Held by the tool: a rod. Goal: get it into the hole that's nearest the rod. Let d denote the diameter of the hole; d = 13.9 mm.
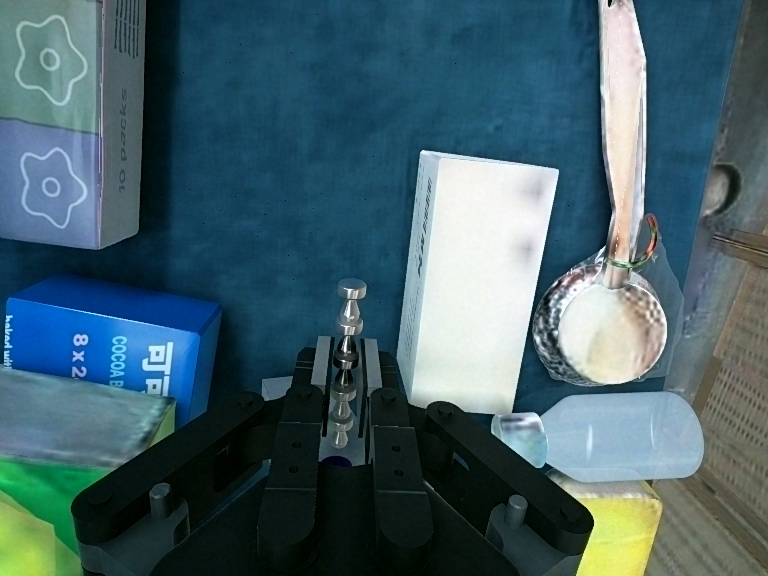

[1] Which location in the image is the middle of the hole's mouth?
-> [335, 465]
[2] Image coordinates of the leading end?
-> [338, 444]
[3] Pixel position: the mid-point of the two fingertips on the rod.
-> [345, 366]
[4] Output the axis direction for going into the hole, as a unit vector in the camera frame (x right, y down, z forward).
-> [-0.08, 0.96, 0.28]
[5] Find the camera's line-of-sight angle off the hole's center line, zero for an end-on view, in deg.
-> 54°
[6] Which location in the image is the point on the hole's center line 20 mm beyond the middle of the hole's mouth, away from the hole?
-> [338, 427]
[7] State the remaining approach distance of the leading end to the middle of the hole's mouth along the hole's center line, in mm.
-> 14 mm
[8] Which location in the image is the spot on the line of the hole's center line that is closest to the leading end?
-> [337, 439]
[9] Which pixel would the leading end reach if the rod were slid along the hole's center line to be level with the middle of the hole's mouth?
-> [336, 470]
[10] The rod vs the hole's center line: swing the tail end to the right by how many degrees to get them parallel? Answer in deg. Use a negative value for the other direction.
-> -1
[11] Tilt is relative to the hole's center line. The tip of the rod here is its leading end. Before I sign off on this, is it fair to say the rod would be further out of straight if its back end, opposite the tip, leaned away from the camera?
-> No
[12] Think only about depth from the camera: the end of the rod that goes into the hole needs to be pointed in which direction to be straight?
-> Toward the camera
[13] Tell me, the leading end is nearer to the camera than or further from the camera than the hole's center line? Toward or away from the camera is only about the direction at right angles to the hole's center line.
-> nearer
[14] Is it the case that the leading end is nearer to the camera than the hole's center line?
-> yes
